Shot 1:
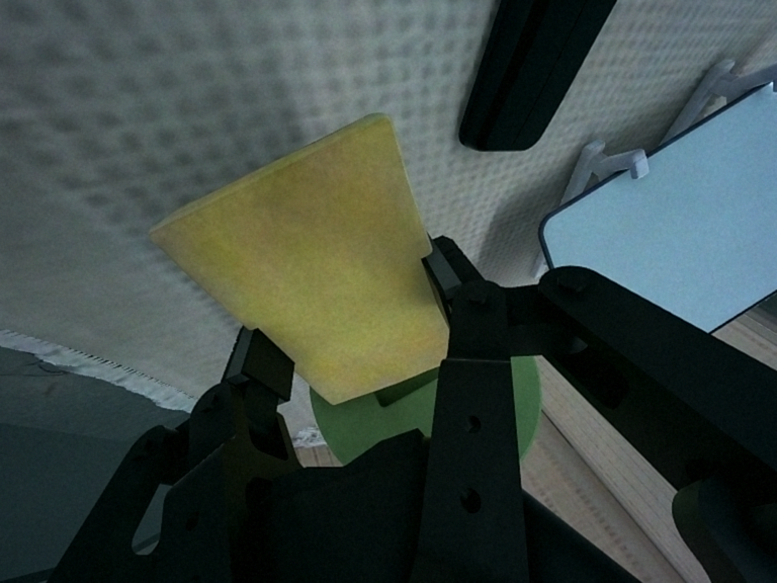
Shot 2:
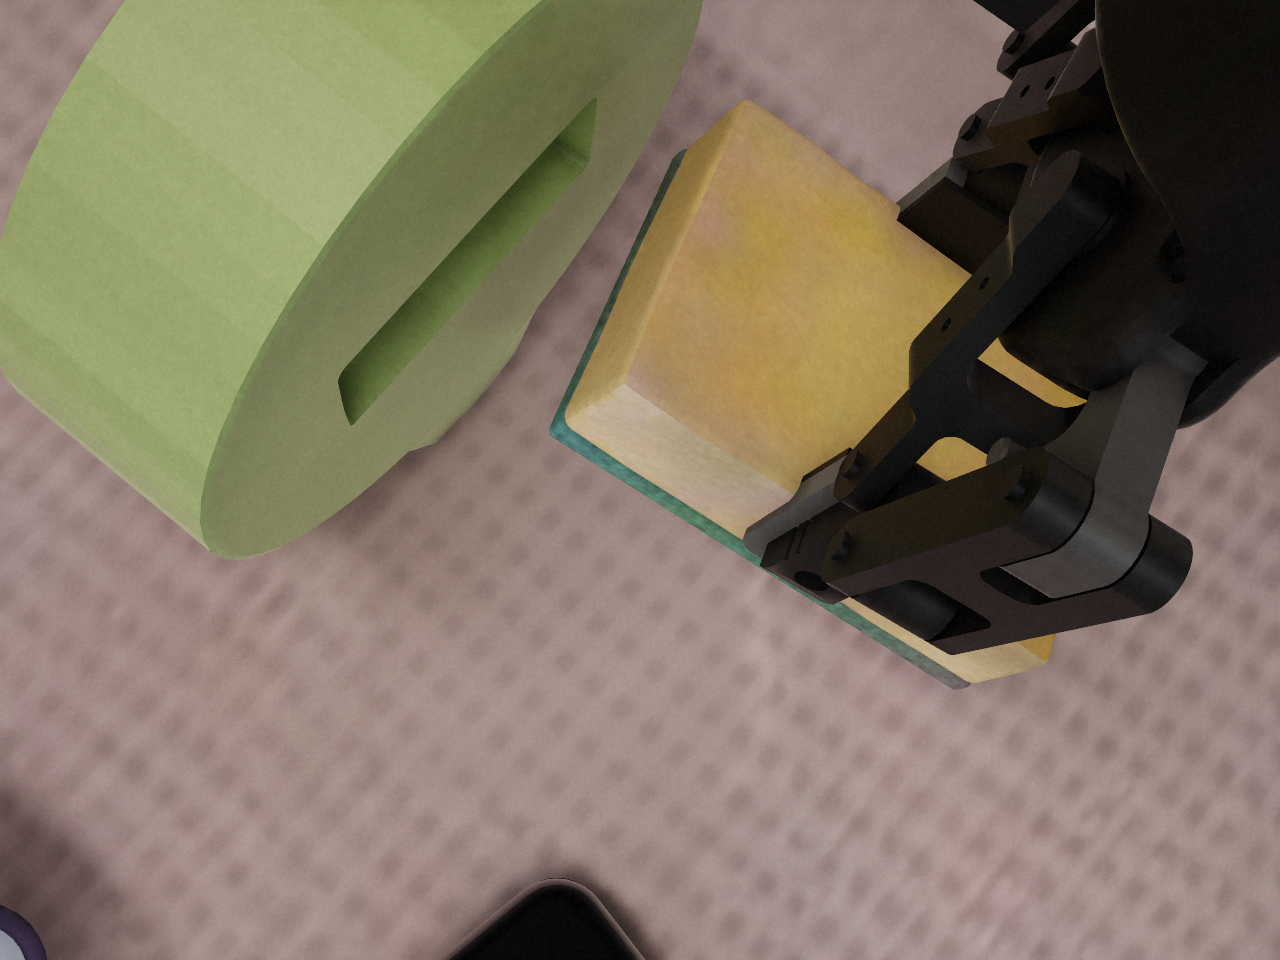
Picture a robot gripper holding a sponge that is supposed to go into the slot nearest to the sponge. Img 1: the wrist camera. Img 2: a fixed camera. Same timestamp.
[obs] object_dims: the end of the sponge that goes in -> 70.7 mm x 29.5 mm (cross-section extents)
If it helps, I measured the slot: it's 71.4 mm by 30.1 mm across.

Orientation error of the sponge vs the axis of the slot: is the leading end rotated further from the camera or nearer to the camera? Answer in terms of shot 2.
Nearer

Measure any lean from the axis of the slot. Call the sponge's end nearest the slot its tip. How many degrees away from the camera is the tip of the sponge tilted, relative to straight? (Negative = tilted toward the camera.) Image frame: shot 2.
-24°

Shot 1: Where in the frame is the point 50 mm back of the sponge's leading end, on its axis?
(349, 291)

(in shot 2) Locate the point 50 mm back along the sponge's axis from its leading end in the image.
(854, 400)

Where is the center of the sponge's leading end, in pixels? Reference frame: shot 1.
(392, 360)

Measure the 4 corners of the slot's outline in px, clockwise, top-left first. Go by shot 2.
(598, 90), (589, 163), (349, 428), (335, 377)

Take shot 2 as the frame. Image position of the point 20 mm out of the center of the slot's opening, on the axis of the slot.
(556, 329)

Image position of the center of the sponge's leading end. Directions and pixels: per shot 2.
(645, 258)

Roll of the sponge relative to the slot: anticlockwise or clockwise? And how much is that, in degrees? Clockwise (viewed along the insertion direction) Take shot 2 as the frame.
Clockwise, 15°

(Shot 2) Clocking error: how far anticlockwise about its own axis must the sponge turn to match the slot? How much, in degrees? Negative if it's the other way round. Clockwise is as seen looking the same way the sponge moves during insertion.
15

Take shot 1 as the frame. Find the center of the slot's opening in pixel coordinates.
(421, 358)

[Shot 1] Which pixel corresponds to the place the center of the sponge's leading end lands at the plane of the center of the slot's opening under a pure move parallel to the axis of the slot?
(393, 375)

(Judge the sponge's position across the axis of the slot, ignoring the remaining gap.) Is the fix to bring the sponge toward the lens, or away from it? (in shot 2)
Toward the lens, 5.6 mm.

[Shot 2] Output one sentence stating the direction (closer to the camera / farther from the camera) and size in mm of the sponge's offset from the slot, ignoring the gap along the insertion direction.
The sponge is 5.6 mm farther from the camera.

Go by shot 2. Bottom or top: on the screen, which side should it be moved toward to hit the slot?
bottom

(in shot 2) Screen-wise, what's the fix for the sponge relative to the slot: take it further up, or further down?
Take it further down on the screen.

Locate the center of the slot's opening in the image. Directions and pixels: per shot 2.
(471, 262)

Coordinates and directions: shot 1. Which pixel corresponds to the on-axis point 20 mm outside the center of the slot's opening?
(424, 344)

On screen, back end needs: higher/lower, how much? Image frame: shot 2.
Lower, 4°

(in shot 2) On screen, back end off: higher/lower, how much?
Higher, 4°

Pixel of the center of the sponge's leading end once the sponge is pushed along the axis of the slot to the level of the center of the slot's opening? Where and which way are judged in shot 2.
(545, 179)

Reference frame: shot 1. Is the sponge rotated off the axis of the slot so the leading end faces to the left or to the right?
Right

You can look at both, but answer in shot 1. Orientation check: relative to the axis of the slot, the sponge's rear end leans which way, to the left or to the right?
Left
